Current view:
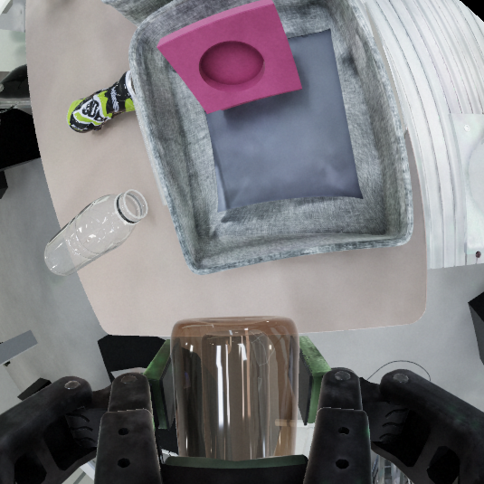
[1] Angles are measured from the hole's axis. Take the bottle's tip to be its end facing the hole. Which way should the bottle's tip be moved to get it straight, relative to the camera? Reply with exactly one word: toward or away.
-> away
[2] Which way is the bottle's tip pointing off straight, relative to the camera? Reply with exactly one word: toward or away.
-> toward
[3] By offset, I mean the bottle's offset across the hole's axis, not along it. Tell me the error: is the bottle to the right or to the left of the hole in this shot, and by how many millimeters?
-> To the left, 3.2 millimeters
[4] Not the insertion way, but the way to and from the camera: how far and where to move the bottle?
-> 10.8 mm farther from the camera
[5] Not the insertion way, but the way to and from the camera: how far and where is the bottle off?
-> 10.8 mm too close to the camera
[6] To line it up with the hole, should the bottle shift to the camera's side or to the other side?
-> the other side
